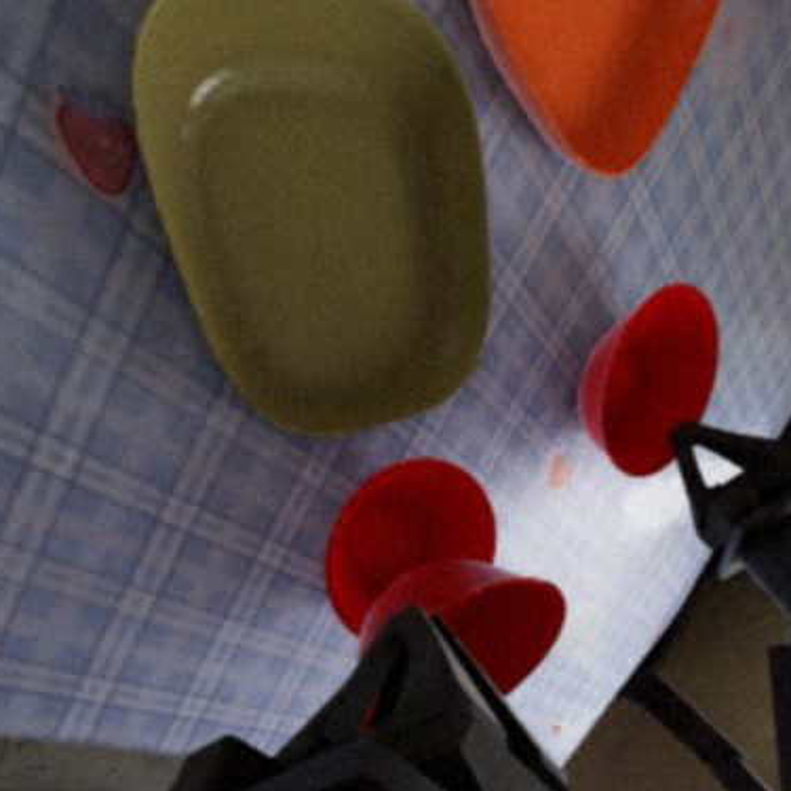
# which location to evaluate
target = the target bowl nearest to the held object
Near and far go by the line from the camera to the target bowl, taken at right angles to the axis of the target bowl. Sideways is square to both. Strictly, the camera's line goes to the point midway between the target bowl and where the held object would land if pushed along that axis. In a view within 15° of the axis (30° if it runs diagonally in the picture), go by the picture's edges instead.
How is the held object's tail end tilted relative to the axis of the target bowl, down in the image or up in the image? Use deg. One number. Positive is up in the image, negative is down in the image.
-16
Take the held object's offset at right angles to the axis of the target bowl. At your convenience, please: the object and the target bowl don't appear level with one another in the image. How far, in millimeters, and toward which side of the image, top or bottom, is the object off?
Toward the bottom, 18.9 mm
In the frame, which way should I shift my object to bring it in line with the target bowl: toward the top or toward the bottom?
top
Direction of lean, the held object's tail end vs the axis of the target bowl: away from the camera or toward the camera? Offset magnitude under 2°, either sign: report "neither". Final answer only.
Away
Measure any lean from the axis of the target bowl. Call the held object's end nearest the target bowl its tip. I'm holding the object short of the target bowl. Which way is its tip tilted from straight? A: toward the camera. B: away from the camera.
A
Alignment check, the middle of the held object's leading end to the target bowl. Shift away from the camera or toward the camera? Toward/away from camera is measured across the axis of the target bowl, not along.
Away
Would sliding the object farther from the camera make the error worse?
No
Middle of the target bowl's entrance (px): (419, 561)
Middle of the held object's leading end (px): (418, 603)
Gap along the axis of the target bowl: 27.2 mm
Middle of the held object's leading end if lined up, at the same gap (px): (445, 577)
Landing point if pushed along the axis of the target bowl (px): (394, 585)
